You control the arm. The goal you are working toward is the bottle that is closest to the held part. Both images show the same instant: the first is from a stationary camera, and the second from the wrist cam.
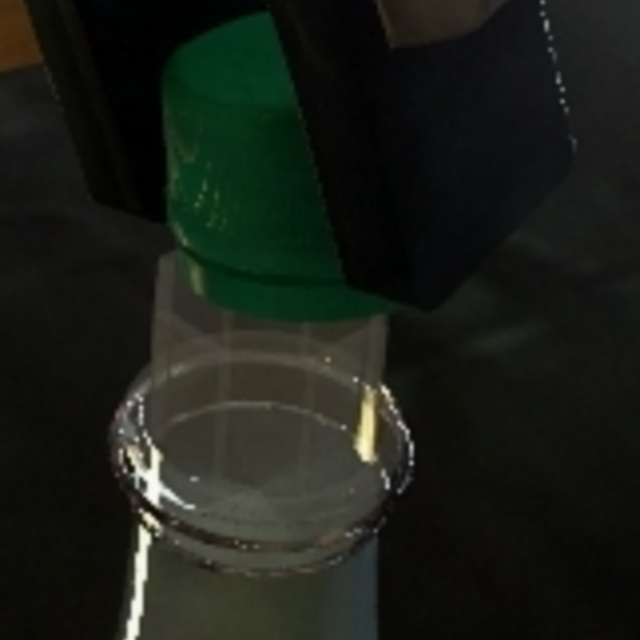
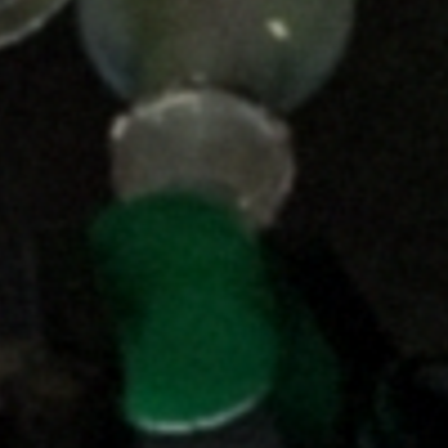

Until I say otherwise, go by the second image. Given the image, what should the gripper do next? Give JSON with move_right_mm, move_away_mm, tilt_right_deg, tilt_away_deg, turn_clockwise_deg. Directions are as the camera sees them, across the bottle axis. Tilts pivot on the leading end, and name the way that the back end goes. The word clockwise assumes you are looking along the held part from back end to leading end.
{"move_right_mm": 3.7, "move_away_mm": -2.8, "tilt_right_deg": -12, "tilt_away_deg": -2, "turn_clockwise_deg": 0}
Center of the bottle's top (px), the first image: (271, 292)
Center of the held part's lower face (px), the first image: (328, 254)
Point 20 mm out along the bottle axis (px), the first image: (284, 92)
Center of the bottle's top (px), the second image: (194, 231)
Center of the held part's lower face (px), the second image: (163, 264)
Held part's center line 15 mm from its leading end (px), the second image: (180, 342)
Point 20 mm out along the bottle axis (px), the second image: (186, 327)
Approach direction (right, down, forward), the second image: [0.19, -0.51, 0.84]
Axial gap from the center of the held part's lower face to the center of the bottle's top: 4.4 mm
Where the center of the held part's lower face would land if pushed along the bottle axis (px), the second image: (165, 244)
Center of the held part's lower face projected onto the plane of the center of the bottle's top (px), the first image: (325, 297)
